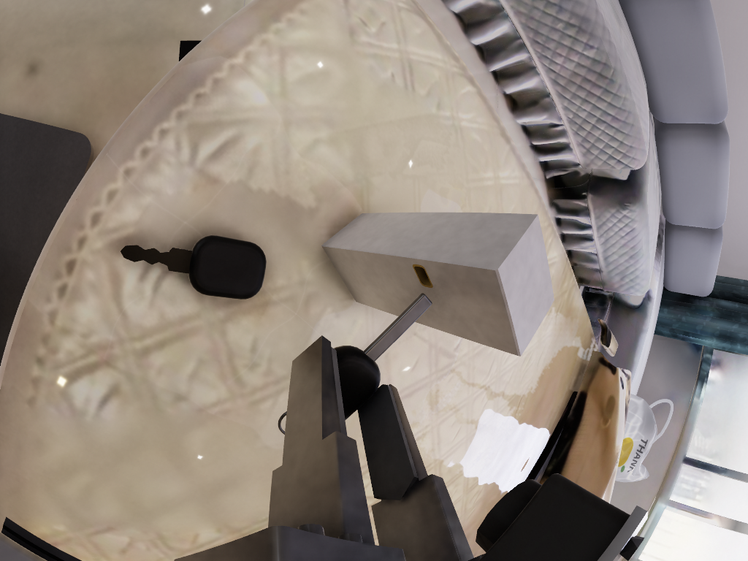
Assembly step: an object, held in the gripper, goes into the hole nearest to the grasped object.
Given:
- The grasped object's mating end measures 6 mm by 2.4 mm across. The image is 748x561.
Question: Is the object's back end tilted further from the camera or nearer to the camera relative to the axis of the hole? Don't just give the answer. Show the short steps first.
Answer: If it were straight, the object would be seen about 62° from end-on
It's seen about 84° from end-on
Its back end leans 84 - 62 = 22° further from the camera, so its leading end points nearer to the camera
Answer: Further

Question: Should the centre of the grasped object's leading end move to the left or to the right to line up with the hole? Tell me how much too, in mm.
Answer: 6.8 mm left

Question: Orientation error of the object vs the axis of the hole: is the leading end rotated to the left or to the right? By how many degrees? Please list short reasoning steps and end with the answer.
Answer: Leading end at (427, 297)
30 mm back along its center line: (369, 356)
If it were straight, that would be at (372, 356)
The difference has a component of 1.4 px to the left
At about 2.88 px/mm, that's 1.4 / 2.88 = 0.5 mm
Its back end leans asin(0.5 / 30) = 1° that way, so its leading end points to the right
Answer: 1° right
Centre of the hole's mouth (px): (422, 276)
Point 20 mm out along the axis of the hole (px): (387, 312)
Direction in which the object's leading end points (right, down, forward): [0.71, -0.71, 0.03]
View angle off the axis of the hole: 60°
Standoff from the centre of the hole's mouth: 5.3 mm
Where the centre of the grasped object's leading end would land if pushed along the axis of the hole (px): (436, 288)
